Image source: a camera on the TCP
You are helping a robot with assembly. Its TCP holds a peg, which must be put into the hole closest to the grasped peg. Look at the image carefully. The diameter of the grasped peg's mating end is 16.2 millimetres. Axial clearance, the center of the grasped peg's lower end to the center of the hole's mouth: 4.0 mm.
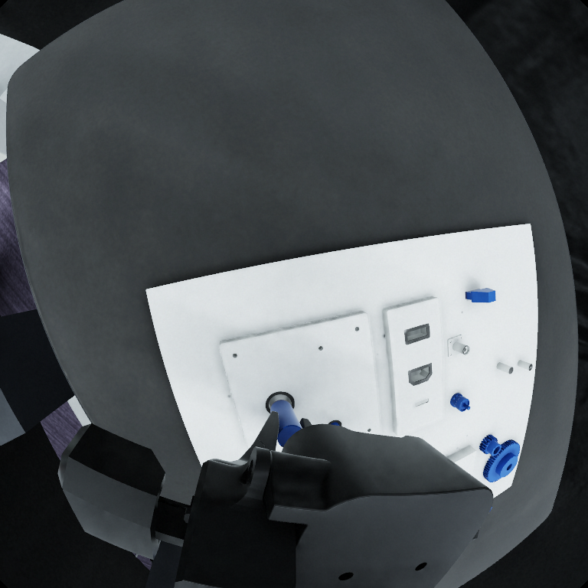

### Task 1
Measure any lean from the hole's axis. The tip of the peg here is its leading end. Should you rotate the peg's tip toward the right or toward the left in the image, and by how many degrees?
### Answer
Toward the right, 3°

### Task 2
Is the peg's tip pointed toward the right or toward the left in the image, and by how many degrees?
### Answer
Toward the left, 3°

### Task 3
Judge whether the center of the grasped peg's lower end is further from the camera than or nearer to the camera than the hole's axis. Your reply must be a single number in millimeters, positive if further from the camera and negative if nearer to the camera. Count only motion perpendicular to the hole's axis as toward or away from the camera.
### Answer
2.3

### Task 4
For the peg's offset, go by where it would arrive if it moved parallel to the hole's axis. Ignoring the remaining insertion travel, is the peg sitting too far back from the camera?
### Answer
Yes.

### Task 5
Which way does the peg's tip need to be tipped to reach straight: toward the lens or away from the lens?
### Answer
Toward the lens, by 8°.

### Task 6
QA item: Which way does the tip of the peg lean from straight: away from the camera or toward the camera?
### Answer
The tip leans 8° away from the camera.
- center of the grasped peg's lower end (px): [281, 409]
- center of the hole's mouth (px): [280, 404]
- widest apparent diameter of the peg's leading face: 22 px
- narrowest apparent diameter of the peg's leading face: 20 px
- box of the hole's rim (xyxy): [268, 394, 291, 414]
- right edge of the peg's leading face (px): [291, 407]
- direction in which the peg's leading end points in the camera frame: [-0.16, 0.07, 0.98]
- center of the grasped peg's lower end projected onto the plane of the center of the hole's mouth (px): [280, 407]
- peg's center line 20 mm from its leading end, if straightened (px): [283, 423]
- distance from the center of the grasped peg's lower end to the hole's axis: 2.3 mm
